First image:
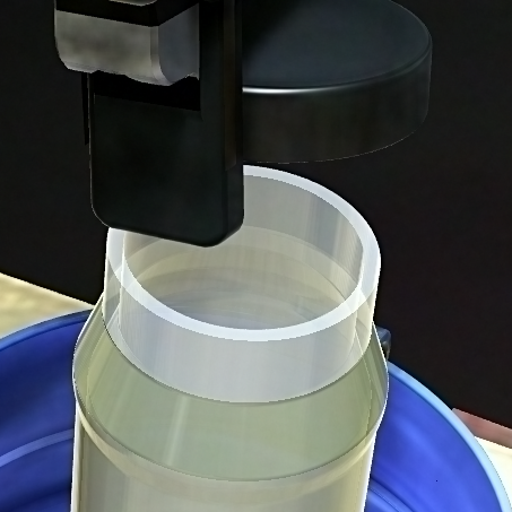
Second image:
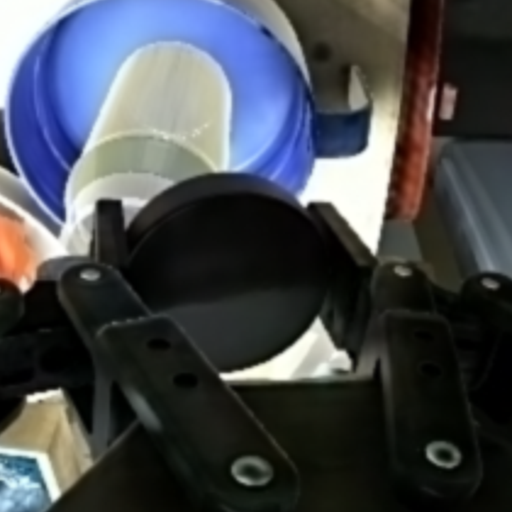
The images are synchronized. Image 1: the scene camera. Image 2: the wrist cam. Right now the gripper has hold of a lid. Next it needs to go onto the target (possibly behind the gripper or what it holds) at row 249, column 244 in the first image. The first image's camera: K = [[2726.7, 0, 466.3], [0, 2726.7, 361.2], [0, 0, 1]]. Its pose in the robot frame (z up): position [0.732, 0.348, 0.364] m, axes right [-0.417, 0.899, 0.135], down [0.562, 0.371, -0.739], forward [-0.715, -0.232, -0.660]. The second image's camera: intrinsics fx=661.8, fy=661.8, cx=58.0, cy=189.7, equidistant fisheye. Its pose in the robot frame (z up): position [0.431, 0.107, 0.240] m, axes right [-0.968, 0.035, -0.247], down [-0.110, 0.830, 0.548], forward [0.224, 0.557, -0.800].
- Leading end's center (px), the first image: (263, 98)
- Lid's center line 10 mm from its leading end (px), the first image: (266, 35)
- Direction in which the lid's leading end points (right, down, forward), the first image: [-0.08, 0.89, 0.46]
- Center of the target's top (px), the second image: (131, 260)
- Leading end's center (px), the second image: (218, 266)
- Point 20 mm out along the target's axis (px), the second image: (118, 313)
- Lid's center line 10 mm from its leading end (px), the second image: (225, 289)
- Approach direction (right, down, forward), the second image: [0.25, -0.55, 0.80]
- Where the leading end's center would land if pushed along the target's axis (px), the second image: (221, 242)
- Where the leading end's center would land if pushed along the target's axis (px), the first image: (258, 148)
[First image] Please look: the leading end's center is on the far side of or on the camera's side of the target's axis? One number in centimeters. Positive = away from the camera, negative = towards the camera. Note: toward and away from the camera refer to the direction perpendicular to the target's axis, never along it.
2.46
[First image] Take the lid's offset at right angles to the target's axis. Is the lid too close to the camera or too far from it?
Too far
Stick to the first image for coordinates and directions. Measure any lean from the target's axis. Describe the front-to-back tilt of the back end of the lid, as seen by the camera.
Leaning away from the camera
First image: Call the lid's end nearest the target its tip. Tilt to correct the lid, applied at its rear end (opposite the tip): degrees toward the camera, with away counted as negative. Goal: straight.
14.4°
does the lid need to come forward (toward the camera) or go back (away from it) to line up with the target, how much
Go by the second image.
back, 11.1 mm
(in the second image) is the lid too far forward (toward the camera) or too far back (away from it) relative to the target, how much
too far forward, 11.1 mm
